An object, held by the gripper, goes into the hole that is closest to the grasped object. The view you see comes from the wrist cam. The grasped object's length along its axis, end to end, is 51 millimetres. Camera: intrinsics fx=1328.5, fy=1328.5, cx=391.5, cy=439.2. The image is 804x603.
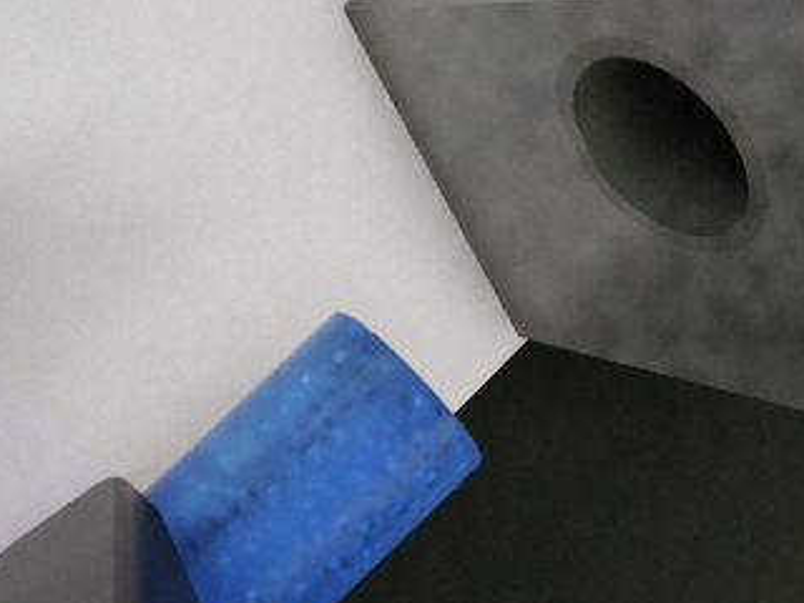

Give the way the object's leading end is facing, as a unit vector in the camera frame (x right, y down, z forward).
[0.72, -0.69, 0.09]

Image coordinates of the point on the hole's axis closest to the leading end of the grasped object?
[416, 383]

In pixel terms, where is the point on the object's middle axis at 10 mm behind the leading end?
[311, 479]

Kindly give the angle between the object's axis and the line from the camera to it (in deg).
83

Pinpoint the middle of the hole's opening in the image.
[657, 150]

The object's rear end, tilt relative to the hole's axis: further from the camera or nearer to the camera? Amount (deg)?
13° further

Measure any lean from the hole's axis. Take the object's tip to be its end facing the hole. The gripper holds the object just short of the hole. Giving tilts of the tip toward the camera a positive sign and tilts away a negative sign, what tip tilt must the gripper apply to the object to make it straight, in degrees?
-13°

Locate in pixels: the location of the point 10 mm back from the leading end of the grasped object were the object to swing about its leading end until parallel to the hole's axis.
[314, 477]

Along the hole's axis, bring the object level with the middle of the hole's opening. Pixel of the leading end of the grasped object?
[655, 147]

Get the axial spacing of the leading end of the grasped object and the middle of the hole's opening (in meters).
0.0271

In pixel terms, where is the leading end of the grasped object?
[414, 380]
